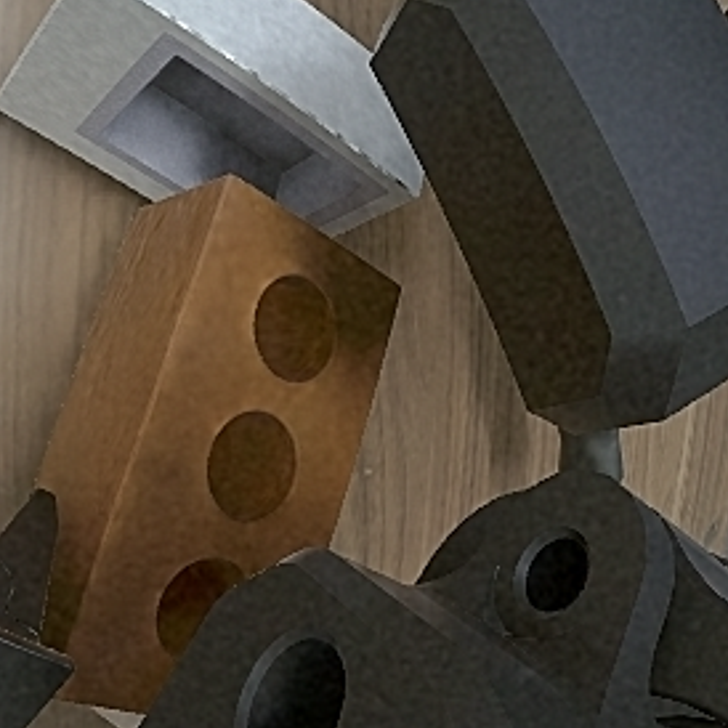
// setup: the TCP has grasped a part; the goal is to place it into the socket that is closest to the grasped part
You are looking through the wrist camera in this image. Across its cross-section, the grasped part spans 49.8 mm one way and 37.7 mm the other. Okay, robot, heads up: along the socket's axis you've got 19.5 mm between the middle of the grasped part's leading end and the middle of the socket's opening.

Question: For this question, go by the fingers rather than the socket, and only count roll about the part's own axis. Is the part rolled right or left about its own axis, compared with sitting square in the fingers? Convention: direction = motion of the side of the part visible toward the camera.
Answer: right

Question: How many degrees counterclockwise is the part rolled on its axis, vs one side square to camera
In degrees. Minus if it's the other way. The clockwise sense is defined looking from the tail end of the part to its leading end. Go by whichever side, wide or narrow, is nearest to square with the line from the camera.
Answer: -33

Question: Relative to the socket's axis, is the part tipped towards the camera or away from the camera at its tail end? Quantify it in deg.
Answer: away, 9°

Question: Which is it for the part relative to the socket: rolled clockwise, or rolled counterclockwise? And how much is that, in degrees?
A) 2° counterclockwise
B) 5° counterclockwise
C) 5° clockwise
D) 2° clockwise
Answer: C

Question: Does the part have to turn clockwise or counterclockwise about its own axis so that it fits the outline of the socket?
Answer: counterclockwise

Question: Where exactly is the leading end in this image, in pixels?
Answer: (267, 245)

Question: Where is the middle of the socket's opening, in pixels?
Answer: (225, 157)

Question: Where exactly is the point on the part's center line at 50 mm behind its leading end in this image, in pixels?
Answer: (197, 463)

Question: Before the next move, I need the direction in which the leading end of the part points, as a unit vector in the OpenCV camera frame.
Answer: [0.32, -0.92, 0.21]

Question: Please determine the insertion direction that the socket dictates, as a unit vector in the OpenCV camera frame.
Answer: [0.31, -0.88, 0.36]

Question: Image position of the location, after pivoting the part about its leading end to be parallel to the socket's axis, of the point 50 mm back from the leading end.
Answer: (199, 457)

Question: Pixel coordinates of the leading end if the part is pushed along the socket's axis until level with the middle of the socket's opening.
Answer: (288, 177)

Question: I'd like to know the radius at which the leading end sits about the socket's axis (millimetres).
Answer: 15.5 mm
